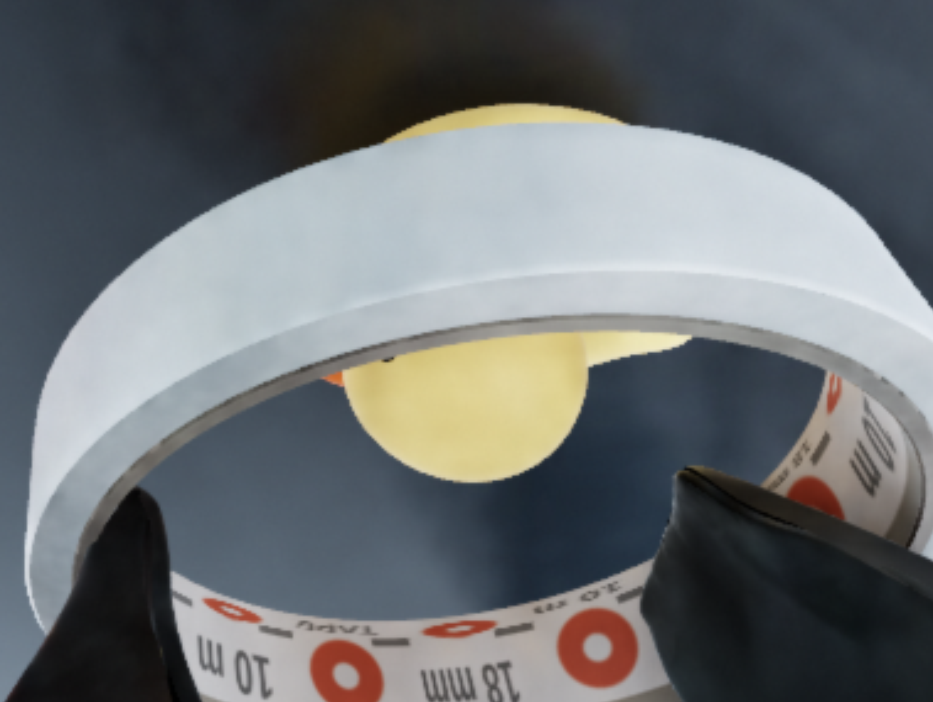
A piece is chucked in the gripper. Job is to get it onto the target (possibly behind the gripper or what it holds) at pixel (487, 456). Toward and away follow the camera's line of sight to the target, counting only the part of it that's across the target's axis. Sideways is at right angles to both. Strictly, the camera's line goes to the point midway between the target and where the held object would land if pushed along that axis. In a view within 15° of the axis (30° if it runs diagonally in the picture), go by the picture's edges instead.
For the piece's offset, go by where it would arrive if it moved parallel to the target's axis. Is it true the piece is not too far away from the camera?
Yes
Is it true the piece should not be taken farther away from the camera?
No
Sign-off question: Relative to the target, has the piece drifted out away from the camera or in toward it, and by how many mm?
In toward the camera, 7.4 mm
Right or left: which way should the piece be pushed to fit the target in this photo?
It should be pushed to the right.
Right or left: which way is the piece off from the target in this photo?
It's off to the left.
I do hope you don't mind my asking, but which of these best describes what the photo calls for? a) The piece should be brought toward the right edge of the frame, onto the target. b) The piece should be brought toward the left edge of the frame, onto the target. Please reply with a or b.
a
